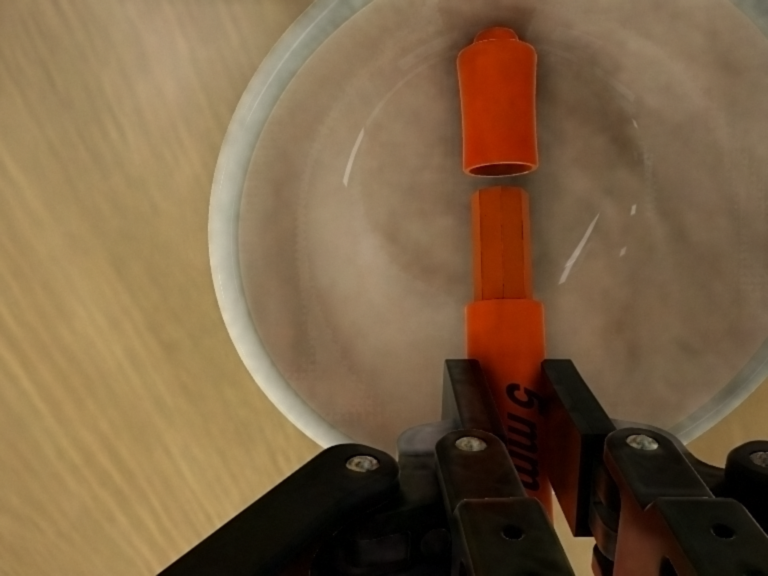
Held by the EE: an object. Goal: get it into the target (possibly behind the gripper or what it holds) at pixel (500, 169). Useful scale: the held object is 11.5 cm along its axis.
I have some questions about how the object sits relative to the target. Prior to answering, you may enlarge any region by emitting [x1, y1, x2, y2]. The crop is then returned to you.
[370, 120, 650, 400]
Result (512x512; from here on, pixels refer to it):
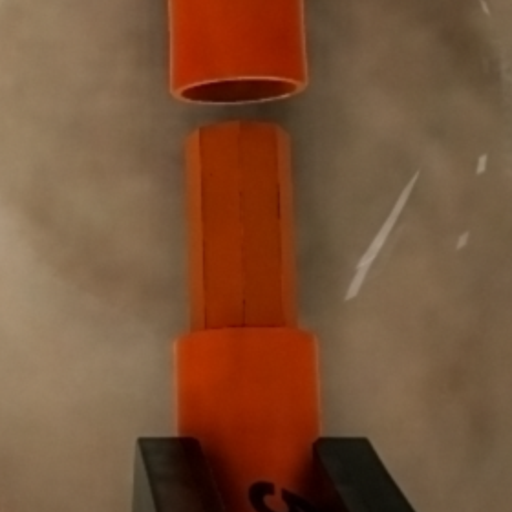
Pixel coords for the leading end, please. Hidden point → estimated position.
(237, 137)
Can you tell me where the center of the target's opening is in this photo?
(238, 91)
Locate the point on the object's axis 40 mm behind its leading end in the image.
(247, 442)
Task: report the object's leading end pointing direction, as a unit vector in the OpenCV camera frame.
[0.00, -0.98, 0.22]
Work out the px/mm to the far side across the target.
1.5
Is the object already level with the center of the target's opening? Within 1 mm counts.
No
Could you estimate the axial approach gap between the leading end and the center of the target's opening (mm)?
5.7 mm
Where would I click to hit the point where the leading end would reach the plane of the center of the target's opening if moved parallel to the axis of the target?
(235, 94)
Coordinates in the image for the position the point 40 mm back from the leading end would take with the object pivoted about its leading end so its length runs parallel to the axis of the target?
(248, 444)
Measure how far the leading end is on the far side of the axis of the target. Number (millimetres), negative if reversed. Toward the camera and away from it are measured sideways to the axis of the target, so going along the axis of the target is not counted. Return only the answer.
+2.3
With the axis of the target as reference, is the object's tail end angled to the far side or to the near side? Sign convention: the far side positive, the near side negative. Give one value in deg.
-10
